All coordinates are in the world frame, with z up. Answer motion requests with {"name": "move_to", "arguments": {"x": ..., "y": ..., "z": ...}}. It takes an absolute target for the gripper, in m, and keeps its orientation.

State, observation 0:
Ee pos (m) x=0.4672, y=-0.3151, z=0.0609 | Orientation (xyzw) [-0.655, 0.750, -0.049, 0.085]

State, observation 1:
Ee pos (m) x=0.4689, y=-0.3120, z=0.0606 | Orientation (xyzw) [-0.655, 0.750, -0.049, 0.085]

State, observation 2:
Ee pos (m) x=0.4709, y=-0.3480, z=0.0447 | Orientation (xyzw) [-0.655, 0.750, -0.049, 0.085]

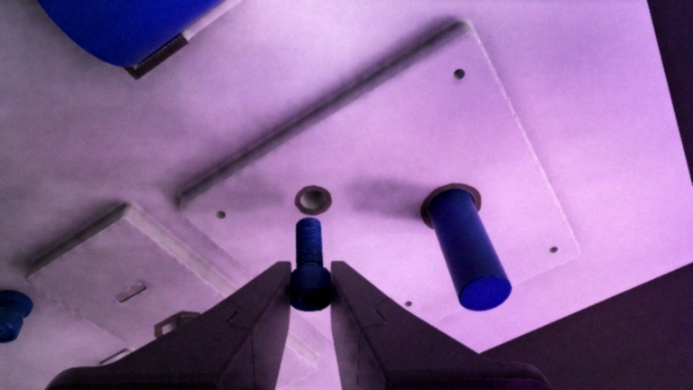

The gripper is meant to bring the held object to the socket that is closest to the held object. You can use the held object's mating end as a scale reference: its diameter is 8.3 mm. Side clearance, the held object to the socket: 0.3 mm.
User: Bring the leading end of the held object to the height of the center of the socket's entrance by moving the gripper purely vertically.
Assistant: {"name": "move_to", "arguments": {"x": 0.4709, "y": -0.3480, "z": 0.0320}}

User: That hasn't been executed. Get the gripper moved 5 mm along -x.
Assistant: {"name": "move_to", "arguments": {"x": 0.4659, "y": -0.3480, "z": 0.0447}}
